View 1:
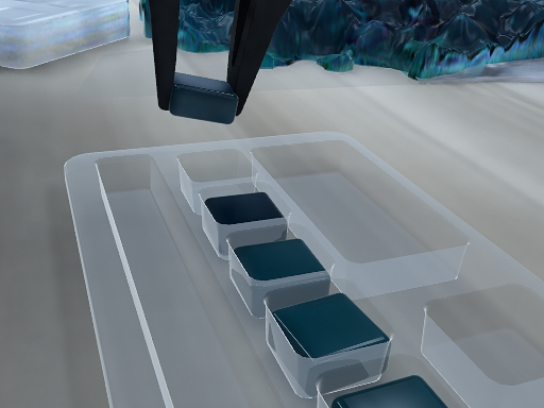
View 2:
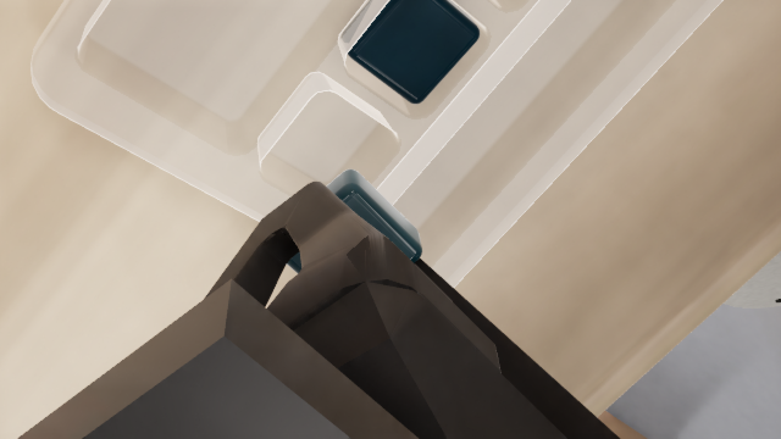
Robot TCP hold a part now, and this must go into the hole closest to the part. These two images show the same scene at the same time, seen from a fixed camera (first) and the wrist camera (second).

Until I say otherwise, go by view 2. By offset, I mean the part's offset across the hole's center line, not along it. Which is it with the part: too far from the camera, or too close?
Too far from the camera, 7.0 mm.

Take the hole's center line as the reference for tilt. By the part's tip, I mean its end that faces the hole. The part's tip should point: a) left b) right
a

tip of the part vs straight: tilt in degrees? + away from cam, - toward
+9°

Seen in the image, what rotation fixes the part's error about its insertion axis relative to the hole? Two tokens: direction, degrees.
anticlockwise 9

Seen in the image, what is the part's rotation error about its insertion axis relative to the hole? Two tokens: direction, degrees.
clockwise 9

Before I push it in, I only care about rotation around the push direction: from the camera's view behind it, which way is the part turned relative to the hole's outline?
Clockwise
